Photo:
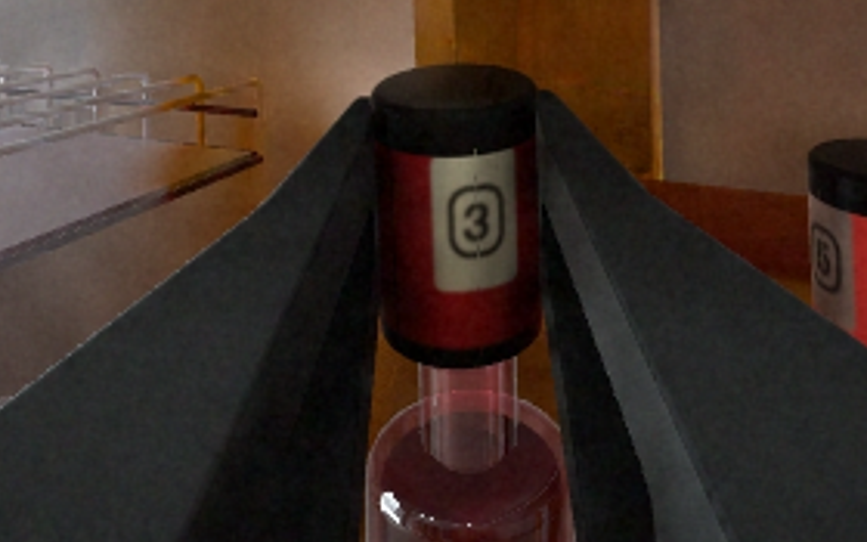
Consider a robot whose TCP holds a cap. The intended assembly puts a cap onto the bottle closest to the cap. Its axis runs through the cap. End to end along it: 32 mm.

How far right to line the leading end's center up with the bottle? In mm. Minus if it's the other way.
0.6

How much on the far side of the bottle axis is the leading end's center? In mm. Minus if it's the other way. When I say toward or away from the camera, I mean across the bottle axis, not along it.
0.2

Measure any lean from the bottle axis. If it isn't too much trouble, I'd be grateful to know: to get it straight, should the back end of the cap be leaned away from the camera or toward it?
Away

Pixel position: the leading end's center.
(461, 317)

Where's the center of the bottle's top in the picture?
(467, 347)

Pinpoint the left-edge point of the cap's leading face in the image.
(381, 320)

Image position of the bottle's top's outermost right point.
(516, 345)

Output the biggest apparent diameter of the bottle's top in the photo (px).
98 px

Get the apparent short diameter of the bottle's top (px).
52 px

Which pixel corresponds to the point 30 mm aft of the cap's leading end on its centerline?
(454, 97)

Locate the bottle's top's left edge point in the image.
(418, 348)

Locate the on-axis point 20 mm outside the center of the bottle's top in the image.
(463, 196)

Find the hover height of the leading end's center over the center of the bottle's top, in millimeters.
3.9 mm

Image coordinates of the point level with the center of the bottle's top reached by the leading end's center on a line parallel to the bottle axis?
(462, 346)

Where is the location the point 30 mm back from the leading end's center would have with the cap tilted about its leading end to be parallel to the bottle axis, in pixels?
(456, 92)
